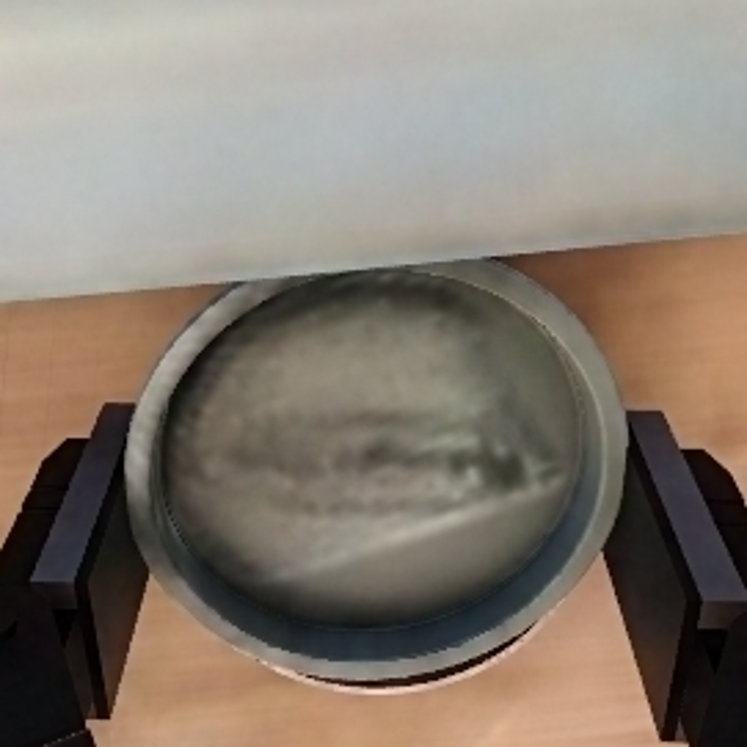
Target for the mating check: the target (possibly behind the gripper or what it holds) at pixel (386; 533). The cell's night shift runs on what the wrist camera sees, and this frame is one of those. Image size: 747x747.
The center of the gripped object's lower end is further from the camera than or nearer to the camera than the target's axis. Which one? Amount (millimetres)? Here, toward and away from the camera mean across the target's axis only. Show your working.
Leading end at (370, 446), target at (386, 533)
Gap along the axis ≈ 7.8 mm
Pushed straight in, it lands at (365, 418)
Its miss has a component of 116.6 px nearer to the camera
Scale that way ≈ 5.8 px/mm
Offset = 116.6 / 5.8 = 20.1 mm
Answer: nearer, 20.1 mm
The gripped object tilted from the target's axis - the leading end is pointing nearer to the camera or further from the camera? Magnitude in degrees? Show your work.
If it were straight, the gripped object would be seen about 32° from end-on
It's seen about 33° from end-on
Its rear end leans 33 - 32 = 1° further from the camera, so its leading end points nearer to the camera
Answer: nearer, 1 degree
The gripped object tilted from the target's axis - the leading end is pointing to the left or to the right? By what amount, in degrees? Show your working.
Leading end at (370, 446)
10 mm back along its center line: (380, 489)
If it were straight, that would be at (378, 488)
The difference has a component of 1.3 px to the right
At about 7.82 px/mm, that's 1.3 / 7.82 = 0.2 mm
Its rear end leans asin(0.2 / 10) = 1° that way, so its leading end points to the left
Answer: left, 1 degree
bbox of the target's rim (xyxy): [193, 358, 582, 686]
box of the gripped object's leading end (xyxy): [166, 255, 575, 613]
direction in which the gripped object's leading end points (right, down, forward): [-0.04, -0.34, 0.94]
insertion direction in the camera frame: [-0.02, -0.32, 0.95]
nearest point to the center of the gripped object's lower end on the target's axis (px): (392, 566)
